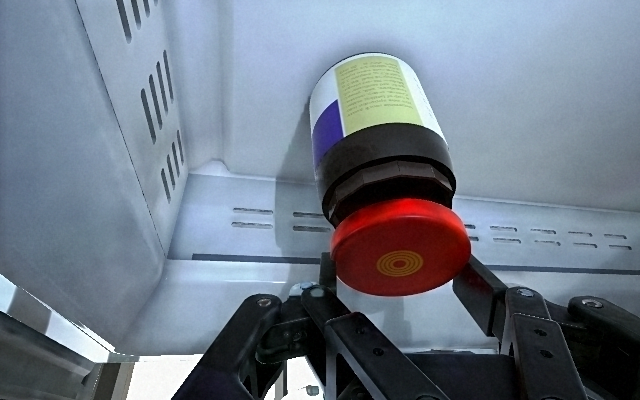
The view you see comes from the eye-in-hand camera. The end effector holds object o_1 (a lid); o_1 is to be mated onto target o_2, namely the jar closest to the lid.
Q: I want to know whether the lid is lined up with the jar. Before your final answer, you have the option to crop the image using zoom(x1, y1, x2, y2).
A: zoom(280, 110, 490, 320)
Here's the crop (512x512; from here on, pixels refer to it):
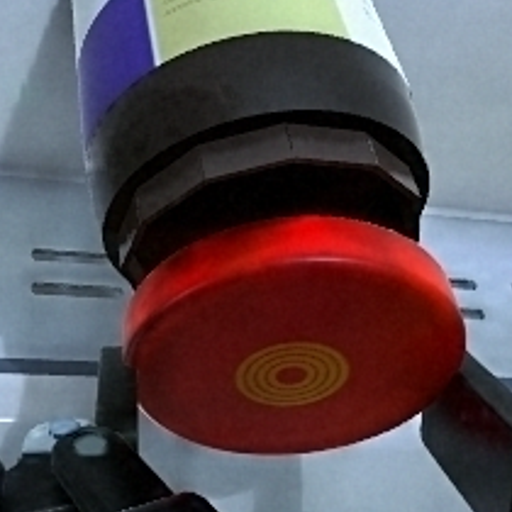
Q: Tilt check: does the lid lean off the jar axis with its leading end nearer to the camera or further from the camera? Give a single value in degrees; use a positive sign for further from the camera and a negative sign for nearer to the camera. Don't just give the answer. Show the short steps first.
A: If it were straight, the lid would be seen about 64° from end-on
It's seen about 53° from end-on
Its tail end leans 64 - 53 = 11° nearer to the camera, so its leading end points further from the camera
Answer: 11
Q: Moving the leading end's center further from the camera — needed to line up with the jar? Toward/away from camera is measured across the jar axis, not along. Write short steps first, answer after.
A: Leading end at (282, 329), jar at (270, 256)
Gap along the axis ≈ 8.8 mm
Pushed straight on, it lands at (273, 291)
Its miss has a component of 35.1 px further from the camera
Scale that way ≈ 2.55 px/mm
Offset = 35.1 / 2.55 = 13.8 mm
Answer: No
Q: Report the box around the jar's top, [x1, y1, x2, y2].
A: [124, 159, 422, 327]
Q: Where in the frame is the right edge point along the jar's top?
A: (424, 223)
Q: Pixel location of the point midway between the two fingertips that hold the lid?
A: (271, 380)
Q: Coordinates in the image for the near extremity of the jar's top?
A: (249, 165)
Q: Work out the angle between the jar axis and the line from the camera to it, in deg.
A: 58
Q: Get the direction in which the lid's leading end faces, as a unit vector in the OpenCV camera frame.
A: [0.02, -0.70, 0.72]
